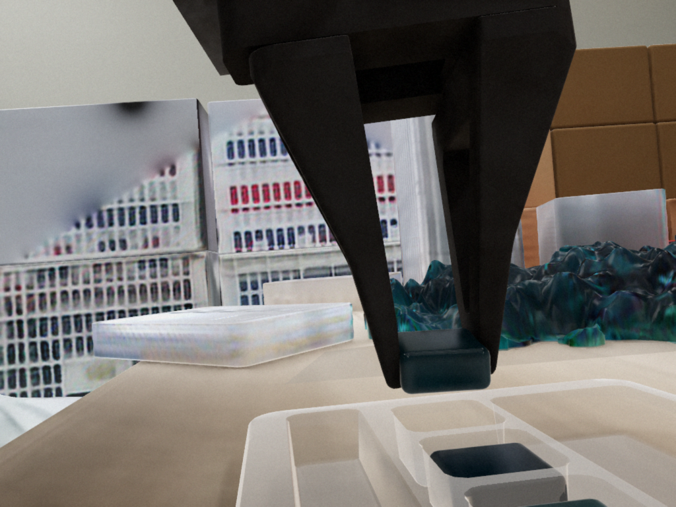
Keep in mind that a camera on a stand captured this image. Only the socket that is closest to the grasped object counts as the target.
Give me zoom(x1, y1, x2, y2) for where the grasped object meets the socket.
zoom(330, 277, 560, 507)
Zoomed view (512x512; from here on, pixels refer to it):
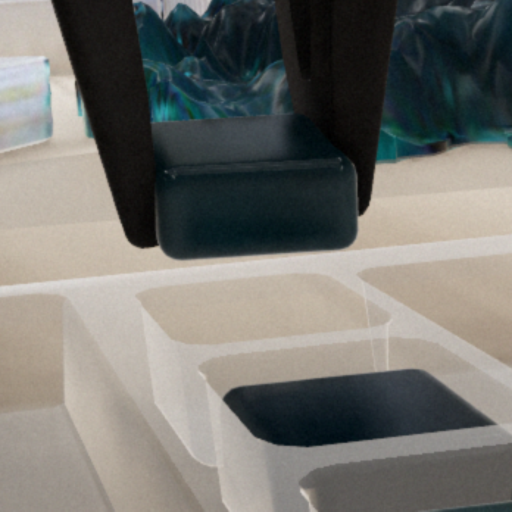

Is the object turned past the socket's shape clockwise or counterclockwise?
clockwise

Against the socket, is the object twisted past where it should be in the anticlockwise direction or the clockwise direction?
clockwise

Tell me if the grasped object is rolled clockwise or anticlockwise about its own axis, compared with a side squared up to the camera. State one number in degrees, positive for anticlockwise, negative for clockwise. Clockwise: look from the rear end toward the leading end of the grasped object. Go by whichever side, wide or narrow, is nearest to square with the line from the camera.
11

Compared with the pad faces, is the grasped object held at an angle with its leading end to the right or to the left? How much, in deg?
left, 4°

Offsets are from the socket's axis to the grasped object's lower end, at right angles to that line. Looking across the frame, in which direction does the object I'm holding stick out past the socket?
To the left.

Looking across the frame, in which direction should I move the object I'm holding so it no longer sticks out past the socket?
To the right.

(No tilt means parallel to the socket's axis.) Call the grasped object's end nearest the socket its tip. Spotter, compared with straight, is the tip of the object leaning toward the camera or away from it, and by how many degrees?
Away from the camera, 8°

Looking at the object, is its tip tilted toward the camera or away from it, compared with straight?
away

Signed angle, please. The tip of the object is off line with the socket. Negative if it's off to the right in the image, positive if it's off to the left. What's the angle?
2°

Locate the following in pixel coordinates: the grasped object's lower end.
(242, 227)

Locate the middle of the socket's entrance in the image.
(256, 305)

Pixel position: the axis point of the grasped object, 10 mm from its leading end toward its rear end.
(239, 137)

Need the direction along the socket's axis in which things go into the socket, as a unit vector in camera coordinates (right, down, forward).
[0.07, 1.00, -0.02]

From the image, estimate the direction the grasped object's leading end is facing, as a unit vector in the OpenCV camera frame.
[0.06, 0.99, 0.13]

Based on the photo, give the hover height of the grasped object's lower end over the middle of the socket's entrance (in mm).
7.9 mm

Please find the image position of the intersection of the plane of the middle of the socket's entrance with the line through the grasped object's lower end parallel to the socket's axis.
(248, 300)

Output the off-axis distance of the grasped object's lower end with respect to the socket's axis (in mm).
2.3 mm
